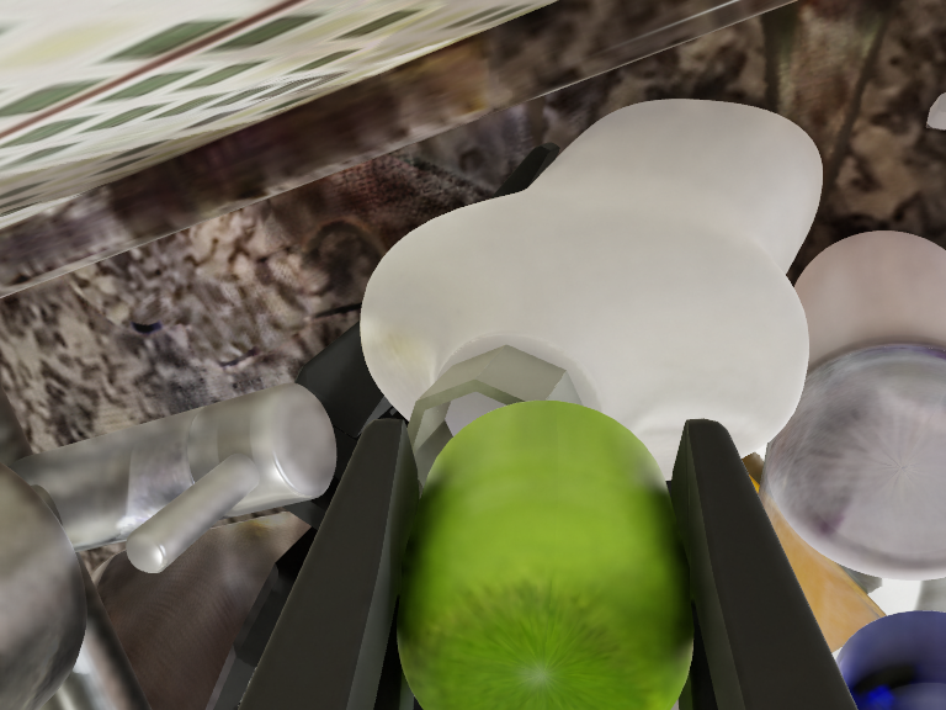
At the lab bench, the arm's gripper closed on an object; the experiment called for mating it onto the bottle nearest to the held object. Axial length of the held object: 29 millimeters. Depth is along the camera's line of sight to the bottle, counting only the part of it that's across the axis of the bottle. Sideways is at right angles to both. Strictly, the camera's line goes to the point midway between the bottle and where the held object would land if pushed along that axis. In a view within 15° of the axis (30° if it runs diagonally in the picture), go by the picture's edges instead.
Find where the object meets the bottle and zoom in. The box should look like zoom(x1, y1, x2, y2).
zoom(280, 160, 830, 710)
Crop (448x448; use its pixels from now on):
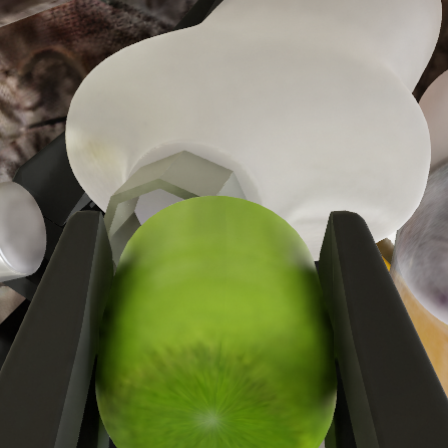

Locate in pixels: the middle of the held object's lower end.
(216, 289)

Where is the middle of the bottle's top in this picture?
(164, 248)

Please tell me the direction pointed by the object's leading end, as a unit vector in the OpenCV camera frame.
[0.07, -0.27, 0.96]

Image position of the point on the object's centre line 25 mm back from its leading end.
(214, 395)

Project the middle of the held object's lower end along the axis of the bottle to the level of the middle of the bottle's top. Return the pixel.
(232, 258)

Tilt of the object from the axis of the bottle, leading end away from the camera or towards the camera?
away

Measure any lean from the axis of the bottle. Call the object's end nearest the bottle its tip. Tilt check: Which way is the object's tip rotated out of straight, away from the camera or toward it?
The tip is rotated 10° away from the camera.

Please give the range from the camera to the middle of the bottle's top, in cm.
11.9 cm

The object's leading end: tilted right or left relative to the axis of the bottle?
left

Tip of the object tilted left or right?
Left

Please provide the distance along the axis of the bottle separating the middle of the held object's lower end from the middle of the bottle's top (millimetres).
9.5 mm
